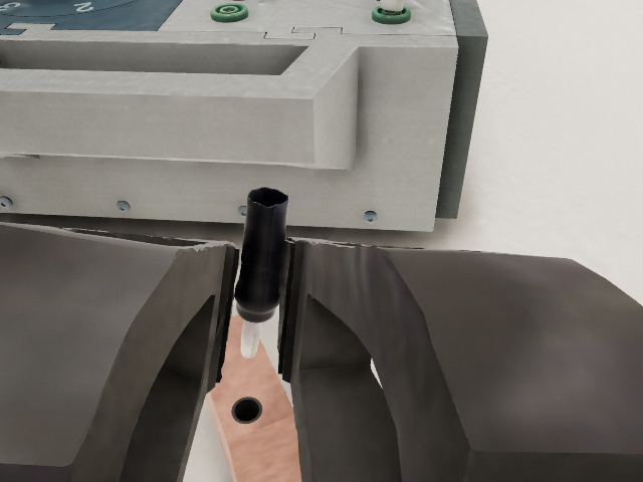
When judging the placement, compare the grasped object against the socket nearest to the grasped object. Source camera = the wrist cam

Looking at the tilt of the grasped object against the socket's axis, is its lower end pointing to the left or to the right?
left

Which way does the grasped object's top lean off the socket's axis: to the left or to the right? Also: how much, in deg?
right, 9.4°

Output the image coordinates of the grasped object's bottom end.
(248, 353)

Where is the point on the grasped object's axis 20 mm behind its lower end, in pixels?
(255, 290)

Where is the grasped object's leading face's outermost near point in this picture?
(249, 360)

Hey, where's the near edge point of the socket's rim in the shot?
(248, 421)

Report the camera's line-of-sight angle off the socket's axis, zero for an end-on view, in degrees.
34.1°

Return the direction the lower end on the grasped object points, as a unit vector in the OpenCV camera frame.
[-0.15, 0.76, 0.64]

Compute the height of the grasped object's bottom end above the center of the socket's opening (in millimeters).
21.3 mm

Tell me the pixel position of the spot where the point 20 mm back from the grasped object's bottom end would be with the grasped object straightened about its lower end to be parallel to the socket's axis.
(238, 290)

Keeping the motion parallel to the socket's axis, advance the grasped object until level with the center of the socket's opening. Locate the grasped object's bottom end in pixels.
(257, 408)

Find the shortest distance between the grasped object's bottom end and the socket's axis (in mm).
2.5 mm
